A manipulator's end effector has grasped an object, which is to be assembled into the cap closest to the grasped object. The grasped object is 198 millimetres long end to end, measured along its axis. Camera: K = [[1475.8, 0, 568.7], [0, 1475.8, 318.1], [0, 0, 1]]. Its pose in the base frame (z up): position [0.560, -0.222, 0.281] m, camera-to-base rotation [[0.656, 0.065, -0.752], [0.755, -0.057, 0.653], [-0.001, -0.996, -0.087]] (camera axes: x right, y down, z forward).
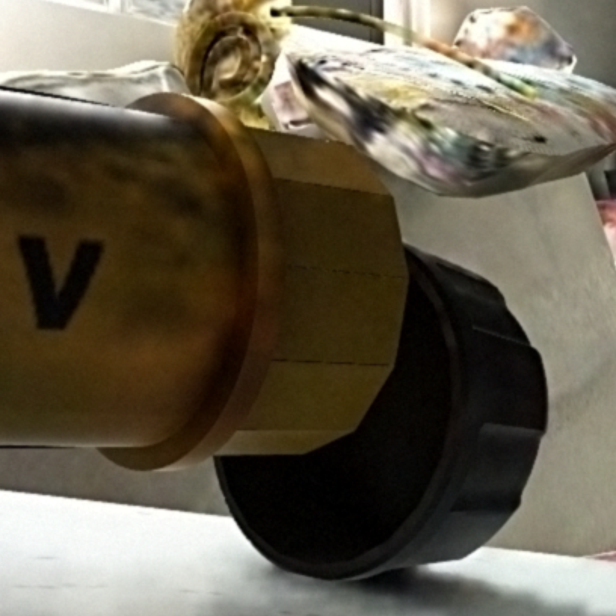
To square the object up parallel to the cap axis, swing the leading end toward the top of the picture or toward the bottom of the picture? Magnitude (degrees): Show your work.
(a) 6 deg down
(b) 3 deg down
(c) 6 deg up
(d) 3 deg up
Leading end at (303, 294)
30 mm back along its center line: (117, 278)
If it were straight, that would be at (137, 258)
The difference has a component of 22.3 px toward the bottom of the picture
At about 7.72 px/mm, that's 22.3 / 7.72 = 2.9 mm
Its rear end leans asin(2.9 / 30) = 6° that way, so its leading end points toward the top of the picture
So: a

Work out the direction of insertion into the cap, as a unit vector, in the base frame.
[-0.23, 0.95, -0.21]

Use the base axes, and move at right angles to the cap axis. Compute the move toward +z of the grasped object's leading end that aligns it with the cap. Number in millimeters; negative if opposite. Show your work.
Move toward the bottom of the picture ≈ 15.1 mm, along [-0.01, -0.22, -0.98]
Move away from the viewer ≈ -0.9 mm, along [-0.97, -0.22, 0.06]
z: 15.1 × -0.98 + -0.9 × 0.06 = -14.9 mm
So: -14.9

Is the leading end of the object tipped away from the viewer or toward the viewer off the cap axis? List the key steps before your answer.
Leading end at (303, 294)
30 mm back along its center line: (117, 278)
If it were straight, that would be at (137, 258)
The difference has a component of 18.0 px away from the viewer
At about 4.93 px/mm, that's 18.0 / 4.93 = 3.7 mm
Its rear end leans asin(3.7 / 30) = 7° that way, so its leading end points toward the viewer
So: toward

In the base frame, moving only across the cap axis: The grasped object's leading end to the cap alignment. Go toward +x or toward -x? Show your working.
Move toward the bottom of the picture ≈ 15.1 mm, along [-0.01, -0.22, -0.98]
Move away from the viewer ≈ -0.9 mm, along [-0.97, -0.22, 0.06]
x: 15.1 × -0.01 + -0.9 × -0.97 = 0.7 mm
So: +x

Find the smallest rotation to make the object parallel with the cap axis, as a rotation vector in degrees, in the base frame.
[-5, 0, 7]
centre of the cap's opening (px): (327, 402)
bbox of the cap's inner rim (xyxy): [217, 246, 452, 564]
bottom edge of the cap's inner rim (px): (298, 561)
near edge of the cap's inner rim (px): (449, 426)
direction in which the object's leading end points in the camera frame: [0.67, 0.06, 0.74]
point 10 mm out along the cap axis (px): (278, 396)
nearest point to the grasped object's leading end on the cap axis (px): (289, 397)
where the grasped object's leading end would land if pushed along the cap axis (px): (340, 302)
